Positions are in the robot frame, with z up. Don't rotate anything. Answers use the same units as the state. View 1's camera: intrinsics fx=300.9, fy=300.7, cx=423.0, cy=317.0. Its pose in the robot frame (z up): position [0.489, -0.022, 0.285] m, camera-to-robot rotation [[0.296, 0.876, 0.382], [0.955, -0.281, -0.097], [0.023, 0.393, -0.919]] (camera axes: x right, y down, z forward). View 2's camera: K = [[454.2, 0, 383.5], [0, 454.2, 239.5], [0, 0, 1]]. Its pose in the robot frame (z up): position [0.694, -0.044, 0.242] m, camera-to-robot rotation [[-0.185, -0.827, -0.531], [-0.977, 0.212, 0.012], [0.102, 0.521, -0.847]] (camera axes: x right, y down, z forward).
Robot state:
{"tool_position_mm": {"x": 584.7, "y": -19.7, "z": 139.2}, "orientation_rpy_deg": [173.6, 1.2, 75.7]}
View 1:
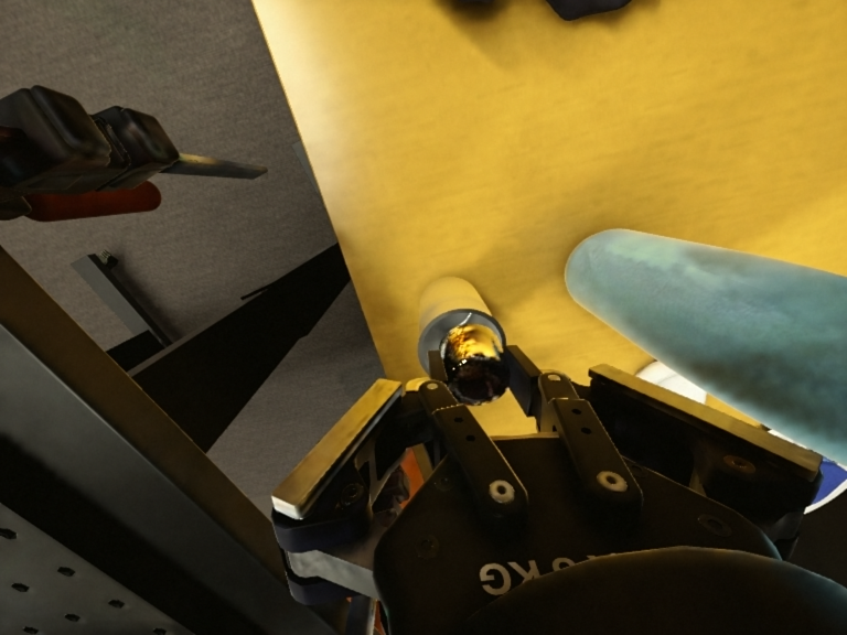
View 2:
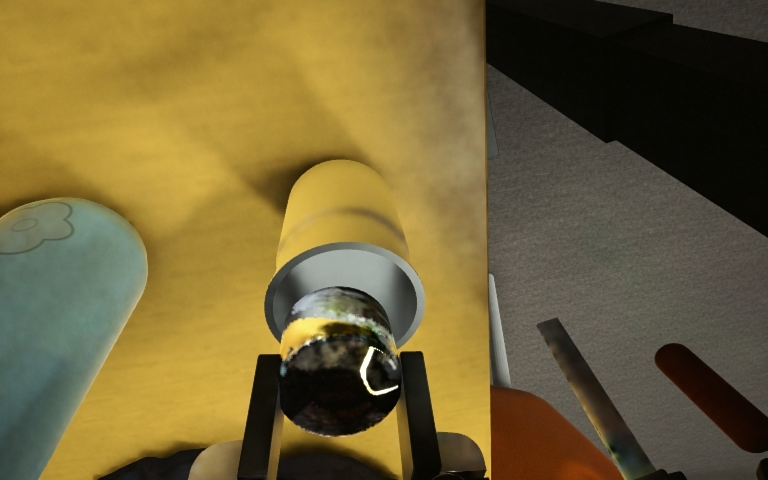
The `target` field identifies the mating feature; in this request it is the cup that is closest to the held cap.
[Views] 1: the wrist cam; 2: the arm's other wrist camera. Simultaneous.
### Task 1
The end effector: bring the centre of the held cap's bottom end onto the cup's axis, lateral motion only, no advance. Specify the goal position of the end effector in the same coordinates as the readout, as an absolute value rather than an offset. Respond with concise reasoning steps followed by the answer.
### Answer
Now at {"x": 584.7, "y": -19.7, "z": 139.2}
Move by {"x": 3.5, "y": -4.4, "z": 0.0}
x: 584.7 + 3.5 = 588.2
y: -19.7 - 4.4 = -24.1
z: 139.2 + 0.0 = 139.2
So: {"x": 588.2, "y": -24.1, "z": 139.2}
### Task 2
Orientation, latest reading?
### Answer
[173.6, 1.2, 75.7]
